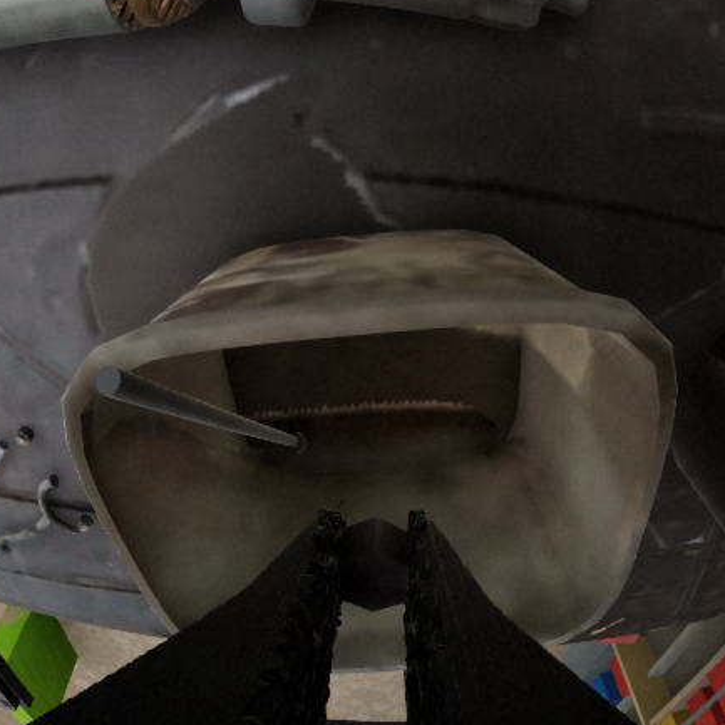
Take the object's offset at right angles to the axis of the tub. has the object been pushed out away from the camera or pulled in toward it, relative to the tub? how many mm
pulled in toward the camera, 1.0 mm
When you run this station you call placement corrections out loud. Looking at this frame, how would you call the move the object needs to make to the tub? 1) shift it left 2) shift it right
2
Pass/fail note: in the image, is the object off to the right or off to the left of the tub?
Off to the left
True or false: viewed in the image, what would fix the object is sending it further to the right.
True
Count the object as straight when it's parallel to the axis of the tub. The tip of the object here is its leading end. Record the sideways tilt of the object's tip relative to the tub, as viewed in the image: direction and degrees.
Right, 4°
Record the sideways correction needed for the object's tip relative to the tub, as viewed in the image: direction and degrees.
Left, 4°
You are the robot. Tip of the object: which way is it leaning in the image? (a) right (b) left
a
